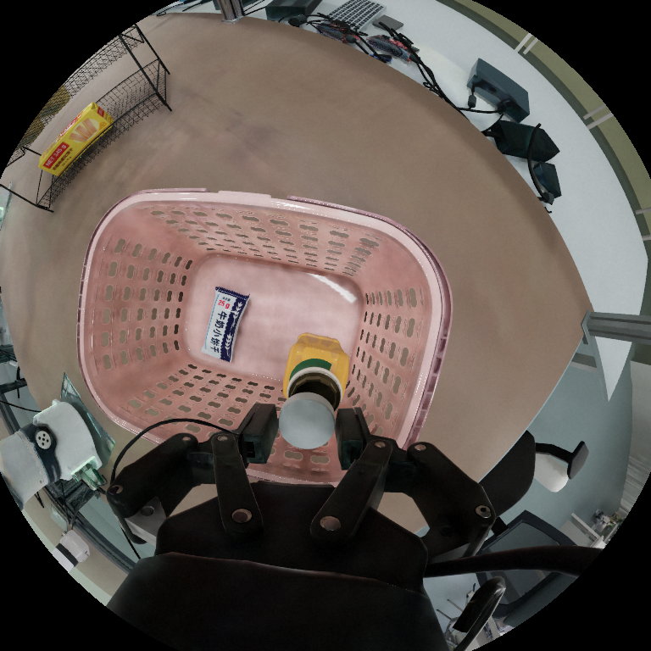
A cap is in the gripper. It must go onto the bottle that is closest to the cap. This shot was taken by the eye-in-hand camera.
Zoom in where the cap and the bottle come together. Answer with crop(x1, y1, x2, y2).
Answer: crop(250, 340, 390, 480)
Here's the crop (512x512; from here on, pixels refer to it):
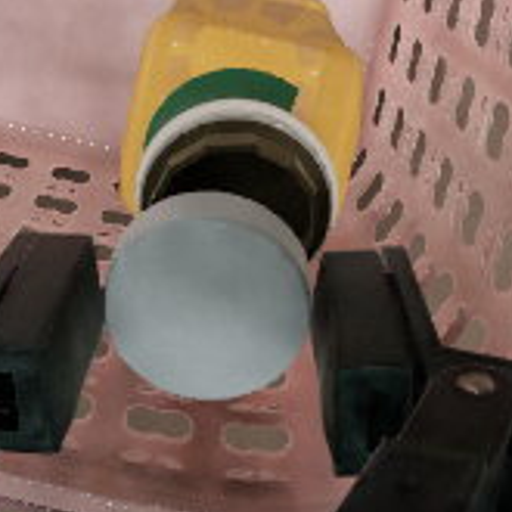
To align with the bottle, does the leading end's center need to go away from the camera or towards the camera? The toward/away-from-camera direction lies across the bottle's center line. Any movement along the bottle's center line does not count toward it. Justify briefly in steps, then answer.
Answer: Leading end at (209, 285), bottle at (235, 224)
Gap along the axis ≈ 3.2 mm
Pushed straight on, it lands at (210, 278)
Its miss has a component of 55.4 px away from the camera
Scale that way ≈ 4.66 px/mm
Offset = 55.4 / 4.66 = 11.9 mm
So: Towards
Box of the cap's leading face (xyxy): [108, 190, 311, 371]
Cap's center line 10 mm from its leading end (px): (206, 307)
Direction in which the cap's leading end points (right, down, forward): [-0.02, -0.05, 1.00]
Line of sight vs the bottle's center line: 22 degrees
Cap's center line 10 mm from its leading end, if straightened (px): (207, 309)
